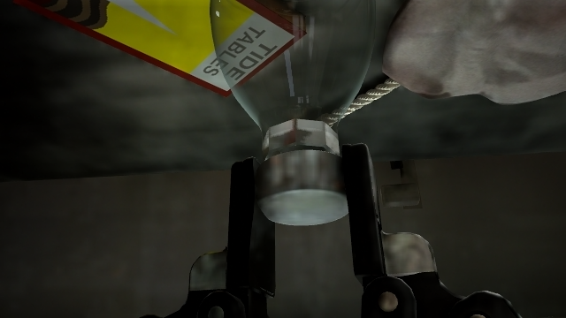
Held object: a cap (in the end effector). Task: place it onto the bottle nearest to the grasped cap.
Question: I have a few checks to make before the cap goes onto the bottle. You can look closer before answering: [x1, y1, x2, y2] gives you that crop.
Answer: [230, 50, 390, 210]
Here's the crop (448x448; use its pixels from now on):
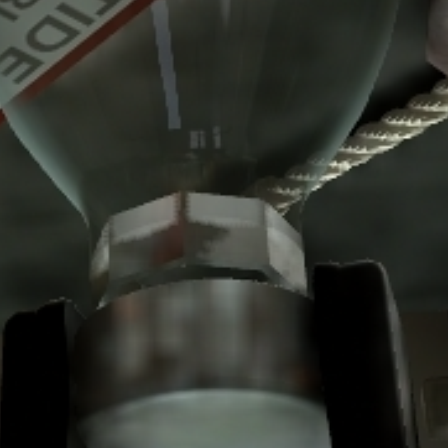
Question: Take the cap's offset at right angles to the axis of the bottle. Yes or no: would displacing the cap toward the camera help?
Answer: No
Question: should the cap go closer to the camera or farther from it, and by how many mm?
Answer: farther from the camera, 2.8 mm
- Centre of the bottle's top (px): [198, 310]
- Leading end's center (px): [206, 345]
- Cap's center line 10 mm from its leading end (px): [210, 428]
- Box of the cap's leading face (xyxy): [72, 277, 341, 402]
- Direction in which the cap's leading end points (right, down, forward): [-0.02, -0.87, 0.49]
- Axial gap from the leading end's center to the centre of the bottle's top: 5.8 mm
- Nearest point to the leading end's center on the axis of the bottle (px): [200, 356]
